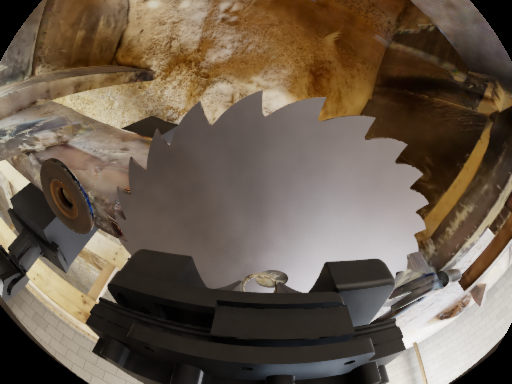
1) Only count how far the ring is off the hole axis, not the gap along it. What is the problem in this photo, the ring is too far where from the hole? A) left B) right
A
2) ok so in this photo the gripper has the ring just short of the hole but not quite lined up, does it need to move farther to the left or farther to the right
farther to the right
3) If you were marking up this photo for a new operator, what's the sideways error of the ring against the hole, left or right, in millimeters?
Left, 10.2 mm
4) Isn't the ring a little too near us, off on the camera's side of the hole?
Yes
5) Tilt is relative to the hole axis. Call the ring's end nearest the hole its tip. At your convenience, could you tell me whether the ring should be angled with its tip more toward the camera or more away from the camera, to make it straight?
Toward
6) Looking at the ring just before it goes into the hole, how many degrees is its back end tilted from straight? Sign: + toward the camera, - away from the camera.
+19°
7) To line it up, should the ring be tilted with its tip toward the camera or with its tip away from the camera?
Tilt it 19° with its tip toward the camera.
